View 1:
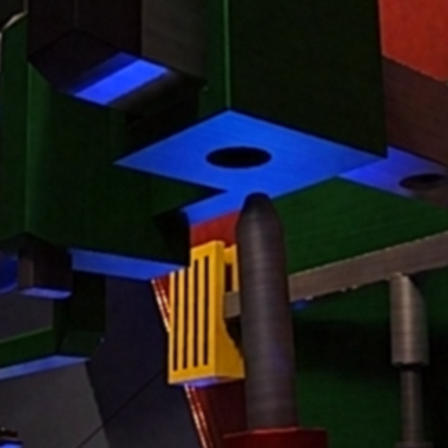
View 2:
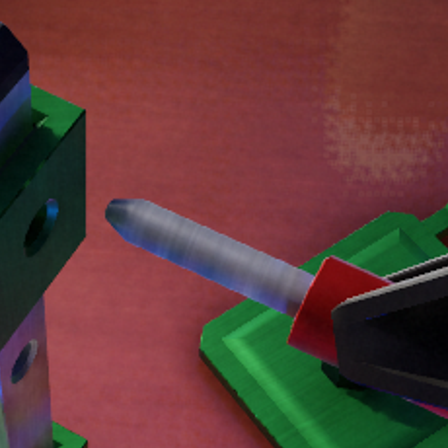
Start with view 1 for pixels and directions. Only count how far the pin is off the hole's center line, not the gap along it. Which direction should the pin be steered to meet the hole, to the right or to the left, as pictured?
It should be steered to the left.
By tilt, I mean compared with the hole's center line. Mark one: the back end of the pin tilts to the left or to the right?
right
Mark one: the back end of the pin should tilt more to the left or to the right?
left
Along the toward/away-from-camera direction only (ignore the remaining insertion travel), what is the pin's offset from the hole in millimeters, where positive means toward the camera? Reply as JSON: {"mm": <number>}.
{"mm": 6.1}
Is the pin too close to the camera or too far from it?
Too close
